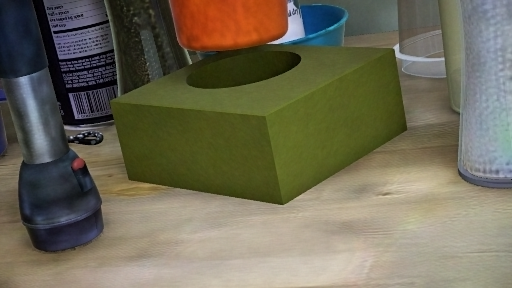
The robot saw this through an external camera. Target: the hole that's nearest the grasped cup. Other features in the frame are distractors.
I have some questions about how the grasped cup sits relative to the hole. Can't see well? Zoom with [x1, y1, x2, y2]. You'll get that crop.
[150, 0, 370, 220]
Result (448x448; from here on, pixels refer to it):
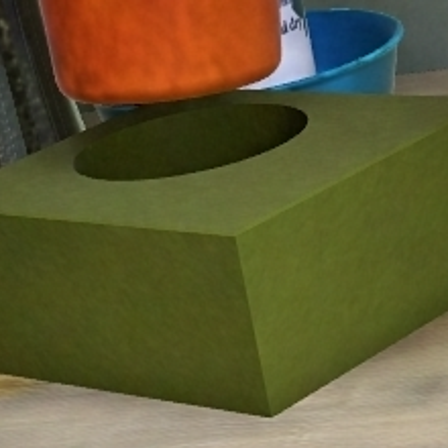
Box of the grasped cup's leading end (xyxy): [66, 65, 275, 107]
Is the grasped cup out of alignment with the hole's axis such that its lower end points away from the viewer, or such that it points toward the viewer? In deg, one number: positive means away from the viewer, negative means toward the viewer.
-5
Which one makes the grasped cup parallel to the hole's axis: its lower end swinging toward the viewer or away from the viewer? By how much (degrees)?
5° away
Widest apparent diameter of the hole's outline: 239 px
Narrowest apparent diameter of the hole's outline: 62 px
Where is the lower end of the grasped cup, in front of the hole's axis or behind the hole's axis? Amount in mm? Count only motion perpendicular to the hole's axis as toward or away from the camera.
Unclear from this view: somewhere between 7.0 mm in front and 3.0 mm behind. A closer look or another angle would help.
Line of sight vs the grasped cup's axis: 81°
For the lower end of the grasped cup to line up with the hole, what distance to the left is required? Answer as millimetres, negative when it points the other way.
-2.1
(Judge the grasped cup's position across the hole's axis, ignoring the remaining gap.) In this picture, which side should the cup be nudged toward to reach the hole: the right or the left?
It should be nudged toward the right.
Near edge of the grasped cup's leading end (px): [175, 102]
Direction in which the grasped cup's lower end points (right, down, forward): [0.12, 0.96, 0.24]
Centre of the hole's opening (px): [190, 140]
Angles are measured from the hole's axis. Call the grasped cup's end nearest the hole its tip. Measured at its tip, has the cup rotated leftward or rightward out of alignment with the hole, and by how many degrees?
Leftward, 4°
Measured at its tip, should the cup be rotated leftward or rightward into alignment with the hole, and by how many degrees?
Rightward, 4°
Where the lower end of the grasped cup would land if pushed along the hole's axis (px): [183, 144]
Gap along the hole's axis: 18.0 mm
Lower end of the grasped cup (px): [171, 85]
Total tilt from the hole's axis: 6°
